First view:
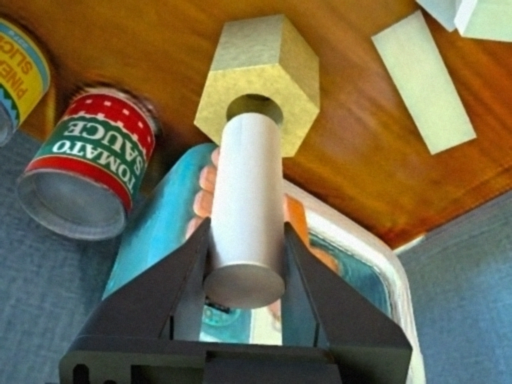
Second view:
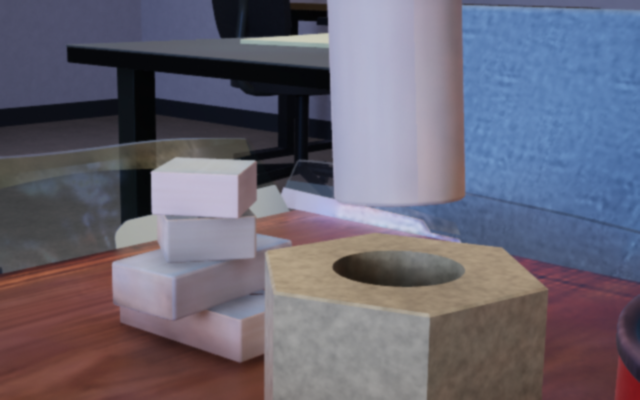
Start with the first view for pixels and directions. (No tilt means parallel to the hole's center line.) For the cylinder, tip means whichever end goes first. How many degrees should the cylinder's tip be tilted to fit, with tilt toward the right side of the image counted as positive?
5°

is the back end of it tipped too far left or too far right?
right

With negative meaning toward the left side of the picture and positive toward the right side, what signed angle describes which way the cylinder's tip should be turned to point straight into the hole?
+5°

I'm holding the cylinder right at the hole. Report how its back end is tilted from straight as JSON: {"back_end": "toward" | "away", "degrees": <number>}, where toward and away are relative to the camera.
{"back_end": "toward", "degrees": 4}
